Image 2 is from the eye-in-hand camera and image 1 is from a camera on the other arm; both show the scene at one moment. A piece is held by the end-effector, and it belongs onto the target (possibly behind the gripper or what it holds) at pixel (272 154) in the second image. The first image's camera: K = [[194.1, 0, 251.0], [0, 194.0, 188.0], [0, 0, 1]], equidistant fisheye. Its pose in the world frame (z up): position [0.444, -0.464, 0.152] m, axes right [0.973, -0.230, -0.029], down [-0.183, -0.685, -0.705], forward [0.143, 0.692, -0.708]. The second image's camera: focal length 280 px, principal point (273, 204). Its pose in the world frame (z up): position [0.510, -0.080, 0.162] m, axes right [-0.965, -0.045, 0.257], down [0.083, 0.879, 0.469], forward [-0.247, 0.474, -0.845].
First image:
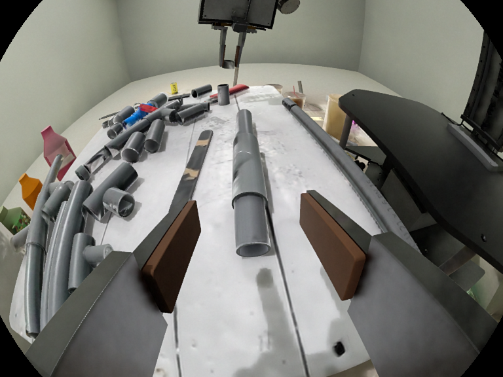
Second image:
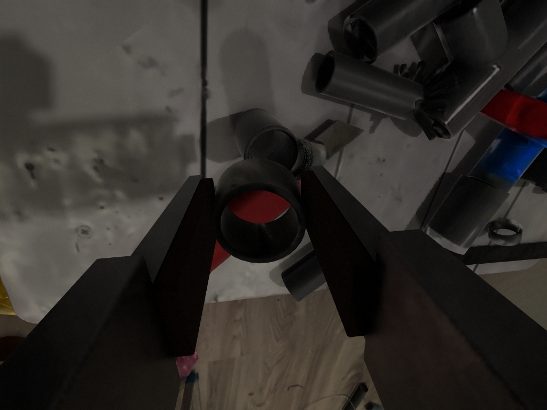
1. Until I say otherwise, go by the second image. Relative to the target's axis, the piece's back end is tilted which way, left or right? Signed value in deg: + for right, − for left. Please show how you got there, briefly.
Leading end at (258, 194)
10 mm back along its center line: (259, 210)
If it were straight, that would be at (265, 209)
The difference has a component of 6.1 px left
At about 3.37 px/mm, that's 6.1 / 3.37 = 1.8 mm
Its back end leans asin(1.8 / 10) = 10° that way, so its leading end points right
So: -10

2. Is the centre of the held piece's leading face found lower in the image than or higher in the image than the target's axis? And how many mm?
0.1 mm lower

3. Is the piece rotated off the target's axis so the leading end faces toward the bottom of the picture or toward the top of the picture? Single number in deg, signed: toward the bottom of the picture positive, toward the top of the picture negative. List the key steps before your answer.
Leading end at (258, 194)
10 mm back along its center line: (259, 210)
If it were straight, that would be at (265, 209)
The difference has a component of 0.6 px toward the bottom of the picture
At about 2.96 px/mm, that's 0.6 / 2.96 = 0.2 mm
Its back end leans asin(0.2 / 10) = 1° that way, so its leading end points toward the top of the picture
So: -1
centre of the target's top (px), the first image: (223, 85)
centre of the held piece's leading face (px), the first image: (228, 68)
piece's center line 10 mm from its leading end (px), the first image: (228, 63)
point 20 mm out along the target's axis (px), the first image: (222, 76)
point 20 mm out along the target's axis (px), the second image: (285, 170)
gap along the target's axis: 36.7 mm
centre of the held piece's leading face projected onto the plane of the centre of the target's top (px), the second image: (240, 157)
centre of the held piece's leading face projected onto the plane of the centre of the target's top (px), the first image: (229, 84)
